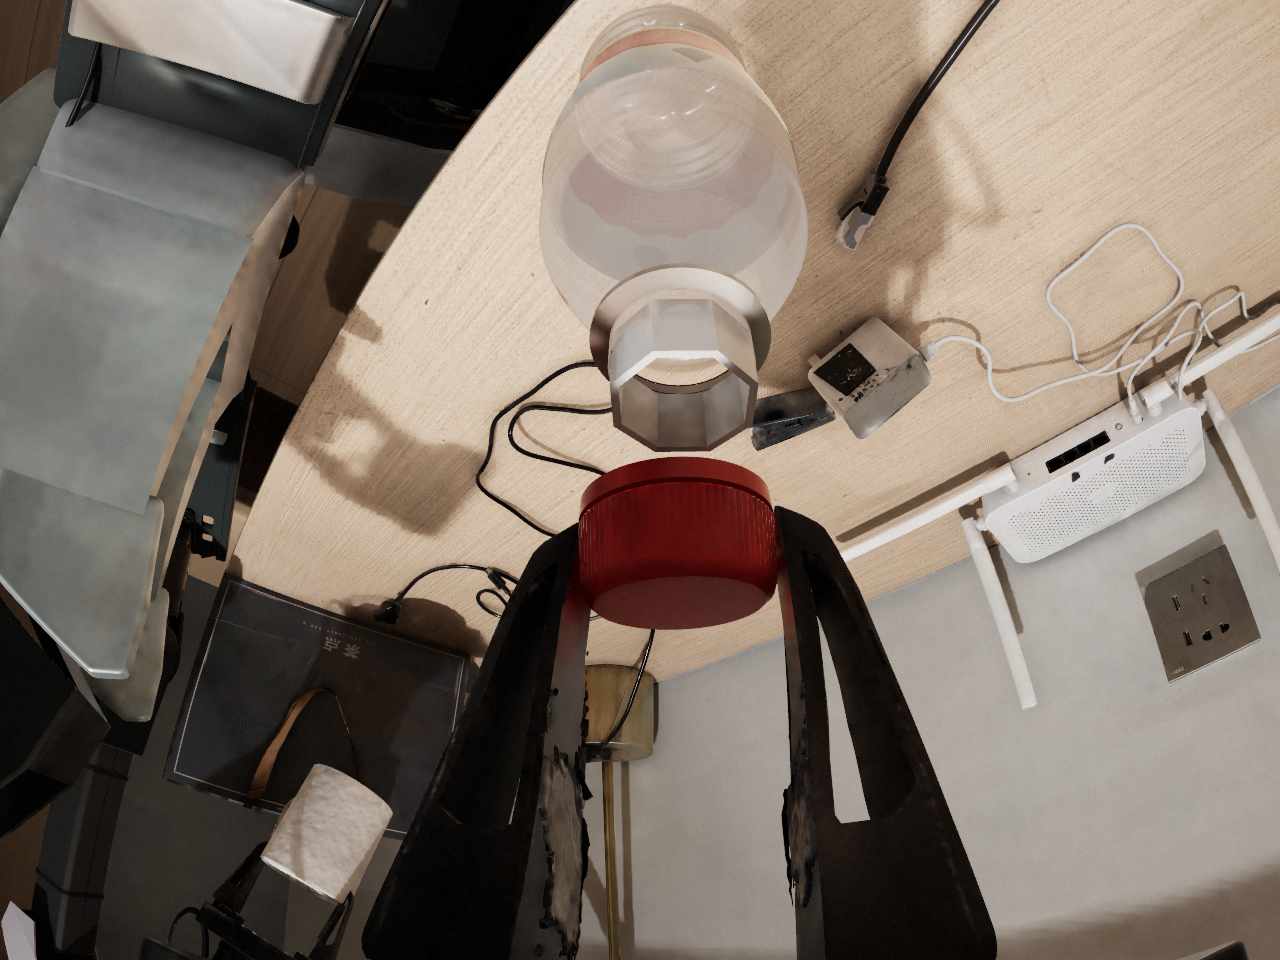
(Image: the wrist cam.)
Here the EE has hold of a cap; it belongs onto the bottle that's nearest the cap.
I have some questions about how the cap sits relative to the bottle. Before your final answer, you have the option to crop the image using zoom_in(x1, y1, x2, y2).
zoom_in(480, 270, 910, 700)
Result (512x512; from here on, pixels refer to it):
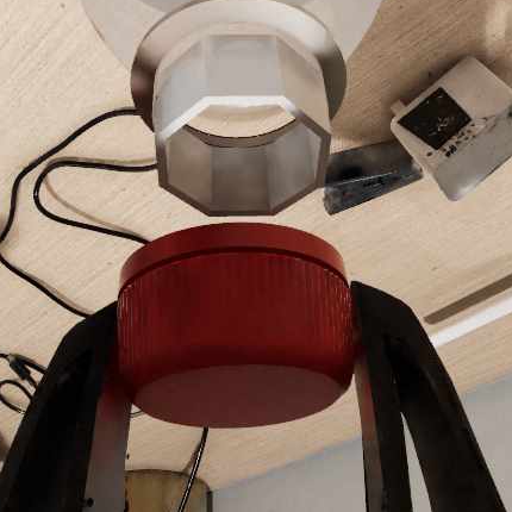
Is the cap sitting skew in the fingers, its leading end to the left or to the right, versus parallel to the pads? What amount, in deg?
left, 1°
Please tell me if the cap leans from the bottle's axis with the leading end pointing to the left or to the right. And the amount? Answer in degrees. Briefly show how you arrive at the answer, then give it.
Leading end at [232, 280]
10 mm back along its center line: [235, 349]
If it were straight, that would be at [234, 344]
The difference has a component of 1.1 px to the right
At about 7.75 px/mm, that's 1.1 / 7.75 = 0.1 mm
Its tail end leans asin(0.1 / 10) = 1° that way, so its leading end points to the left
Answer: left, 1°
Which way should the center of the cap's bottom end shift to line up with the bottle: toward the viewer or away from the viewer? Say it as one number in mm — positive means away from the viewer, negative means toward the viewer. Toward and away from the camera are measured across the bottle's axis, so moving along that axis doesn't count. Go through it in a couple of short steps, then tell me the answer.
Leading end at [232, 280], bottle at [242, 161]
Gap along the axis ≈ 14.0 mm
Pushed straight on, it lands at [230, 202]
Its miss has a component of 39.9 px away from the viewer
Scale that way ≈ 4.7 px/mm
Offset = 39.9 / 4.7 = 8.5 mm
Answer: -8.5
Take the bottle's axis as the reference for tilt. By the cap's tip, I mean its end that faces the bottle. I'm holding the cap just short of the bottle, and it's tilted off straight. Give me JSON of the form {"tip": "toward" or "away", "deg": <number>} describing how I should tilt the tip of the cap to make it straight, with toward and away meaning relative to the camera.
{"tip": "away", "deg": 8}
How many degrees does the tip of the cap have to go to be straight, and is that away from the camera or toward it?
8°, away from the camera
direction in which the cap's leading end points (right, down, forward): [-0.02, -0.87, 0.49]
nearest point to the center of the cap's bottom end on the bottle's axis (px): [247, 242]
